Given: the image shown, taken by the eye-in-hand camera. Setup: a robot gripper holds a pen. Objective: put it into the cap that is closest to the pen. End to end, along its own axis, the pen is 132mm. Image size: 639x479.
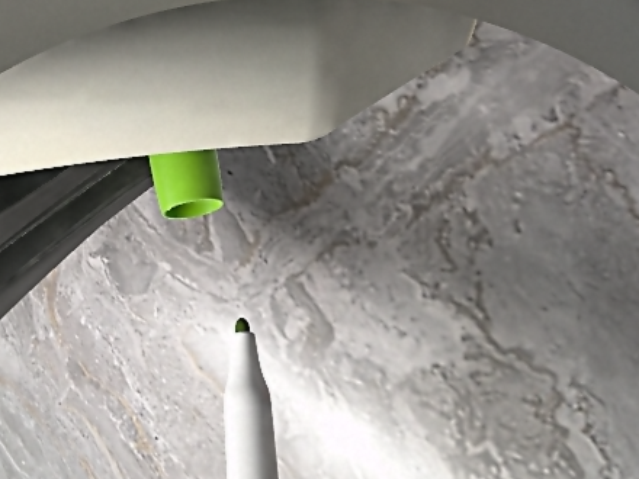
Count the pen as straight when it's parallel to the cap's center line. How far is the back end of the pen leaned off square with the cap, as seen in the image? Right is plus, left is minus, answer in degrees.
-7°
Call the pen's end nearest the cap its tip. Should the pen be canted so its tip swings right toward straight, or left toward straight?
Left
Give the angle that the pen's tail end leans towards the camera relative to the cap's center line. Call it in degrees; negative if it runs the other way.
4
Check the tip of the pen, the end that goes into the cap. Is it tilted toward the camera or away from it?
Away from it
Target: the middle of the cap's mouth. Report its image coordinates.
[193, 209]
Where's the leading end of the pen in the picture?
[241, 317]
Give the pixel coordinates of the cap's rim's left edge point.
[165, 214]
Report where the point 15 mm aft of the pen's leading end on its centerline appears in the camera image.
[247, 406]
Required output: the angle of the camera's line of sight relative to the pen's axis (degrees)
81
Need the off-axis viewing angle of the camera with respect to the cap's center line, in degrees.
74
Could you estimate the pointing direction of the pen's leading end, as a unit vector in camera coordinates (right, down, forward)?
[-0.07, -0.99, 0.10]
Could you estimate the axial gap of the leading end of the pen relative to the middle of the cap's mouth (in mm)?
20.2
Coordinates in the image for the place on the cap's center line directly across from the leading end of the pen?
[215, 323]
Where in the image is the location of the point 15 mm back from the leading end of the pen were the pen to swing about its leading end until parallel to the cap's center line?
[259, 404]
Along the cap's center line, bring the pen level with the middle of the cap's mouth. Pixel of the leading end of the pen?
[219, 203]
